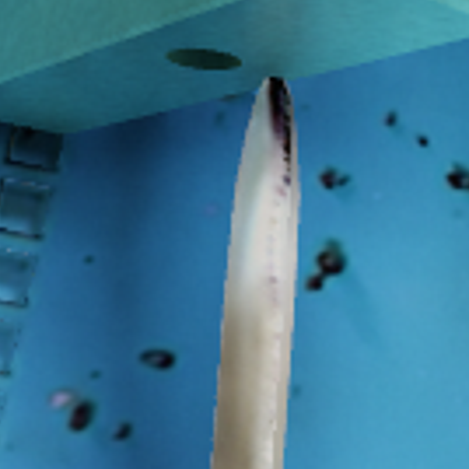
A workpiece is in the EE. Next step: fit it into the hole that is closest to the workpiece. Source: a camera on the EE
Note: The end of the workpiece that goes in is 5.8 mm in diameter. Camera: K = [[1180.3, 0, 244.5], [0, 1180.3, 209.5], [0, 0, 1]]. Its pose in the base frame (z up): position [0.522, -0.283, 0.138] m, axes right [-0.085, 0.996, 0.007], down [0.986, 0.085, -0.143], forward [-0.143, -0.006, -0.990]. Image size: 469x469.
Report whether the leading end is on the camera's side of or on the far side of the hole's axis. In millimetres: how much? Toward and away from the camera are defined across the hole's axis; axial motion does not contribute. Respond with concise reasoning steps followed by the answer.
Leading end at (275,79), hole at (203,59)
Gap along the axis ≈ 0.4 mm
Pushed straight in, it lands at (276,75)
Its miss has a component of 9.1 px away from the camera
Scale that way ≈ 2.97 px/mm
Offset = 9.1 / 2.97 = 3.1 mm
=> 3.1 mm to the far side
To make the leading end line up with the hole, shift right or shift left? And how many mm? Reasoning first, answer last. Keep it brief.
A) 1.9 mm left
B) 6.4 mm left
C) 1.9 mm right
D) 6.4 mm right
Leading end at (275,79), hole at (203,59)
Gap along the axis ≈ 0.4 mm
Pushed straight in, it lands at (276,75)
Its miss has a component of 73.4 px right
Scale that way ≈ 11.38 px/mm
Offset = 73.4 / 11.38 = 6.4 mm
=> B
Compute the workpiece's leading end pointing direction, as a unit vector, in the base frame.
[-1.00, -0.01, 0.00]
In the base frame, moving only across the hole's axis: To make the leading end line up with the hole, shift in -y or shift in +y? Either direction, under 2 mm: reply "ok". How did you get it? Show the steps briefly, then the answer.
Move right ≈ -6.5 mm, along [0.00, 1.00, -0.02]
Move away from the camera ≈ -3.1 mm, along [0.00, -0.02, -1.00]
y: -6.5 × 1.0 + -3.1 × -0.02 = -6.4 mm
=> -y
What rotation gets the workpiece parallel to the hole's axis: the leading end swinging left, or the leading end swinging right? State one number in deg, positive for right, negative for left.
0
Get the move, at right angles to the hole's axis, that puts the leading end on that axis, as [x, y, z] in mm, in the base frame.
[0.0, -6.4, 3.2]
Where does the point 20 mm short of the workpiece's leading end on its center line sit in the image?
(258,303)
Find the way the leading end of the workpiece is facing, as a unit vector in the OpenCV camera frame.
[0.08, -0.99, 0.14]
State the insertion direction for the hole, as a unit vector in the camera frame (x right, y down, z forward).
[0.09, -0.99, 0.14]
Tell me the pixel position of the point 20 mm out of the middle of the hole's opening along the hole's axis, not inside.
(182,289)
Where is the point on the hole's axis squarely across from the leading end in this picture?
(203,64)
